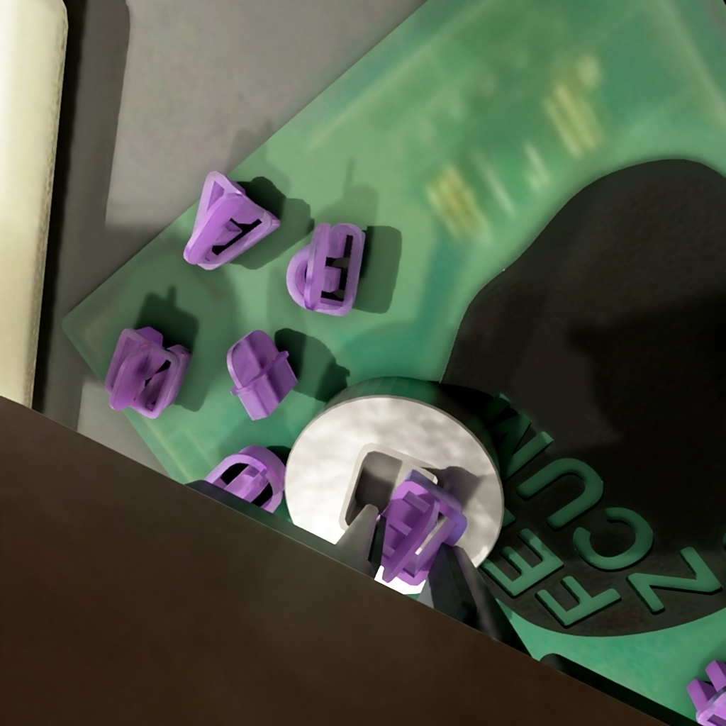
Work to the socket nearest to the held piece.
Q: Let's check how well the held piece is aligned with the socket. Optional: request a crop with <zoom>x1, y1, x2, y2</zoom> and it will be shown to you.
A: <zoom>300, 320, 590, 610</zoom>
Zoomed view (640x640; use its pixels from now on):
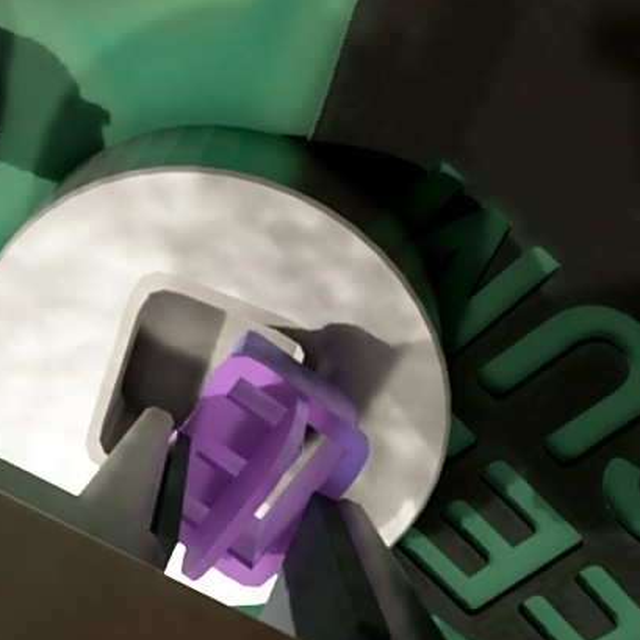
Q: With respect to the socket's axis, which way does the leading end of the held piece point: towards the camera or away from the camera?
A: away
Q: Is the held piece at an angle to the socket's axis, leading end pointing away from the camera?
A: yes
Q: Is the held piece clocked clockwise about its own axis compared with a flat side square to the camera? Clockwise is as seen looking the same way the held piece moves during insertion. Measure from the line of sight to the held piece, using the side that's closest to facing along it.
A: yes
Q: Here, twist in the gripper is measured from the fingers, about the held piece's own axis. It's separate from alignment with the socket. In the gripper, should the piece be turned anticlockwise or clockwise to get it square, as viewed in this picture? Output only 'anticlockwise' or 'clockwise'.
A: anticlockwise
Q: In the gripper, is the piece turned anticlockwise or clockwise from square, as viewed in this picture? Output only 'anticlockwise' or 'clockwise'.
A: clockwise
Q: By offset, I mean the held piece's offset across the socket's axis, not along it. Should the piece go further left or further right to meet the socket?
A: left
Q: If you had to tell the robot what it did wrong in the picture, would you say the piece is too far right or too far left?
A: I'd say it's too far right.
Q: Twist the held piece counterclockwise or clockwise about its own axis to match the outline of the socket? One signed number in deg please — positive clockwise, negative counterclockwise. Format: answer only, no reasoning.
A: -14
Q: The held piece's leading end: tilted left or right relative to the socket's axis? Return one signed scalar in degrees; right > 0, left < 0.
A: 1
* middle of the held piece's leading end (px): (255,429)
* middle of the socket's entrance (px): (195,400)
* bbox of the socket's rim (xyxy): [88, 280, 312, 514]
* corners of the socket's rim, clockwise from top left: (149,280), (312,345), (240,514), (88,451)
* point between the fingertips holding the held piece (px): (219,540)
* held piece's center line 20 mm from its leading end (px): (237,513)
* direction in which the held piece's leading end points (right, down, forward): [0.21, -0.18, 0.96]
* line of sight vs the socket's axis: 33 deg
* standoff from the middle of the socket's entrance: 3.5 mm
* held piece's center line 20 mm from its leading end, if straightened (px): (238,525)
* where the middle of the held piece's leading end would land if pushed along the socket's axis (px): (258,415)
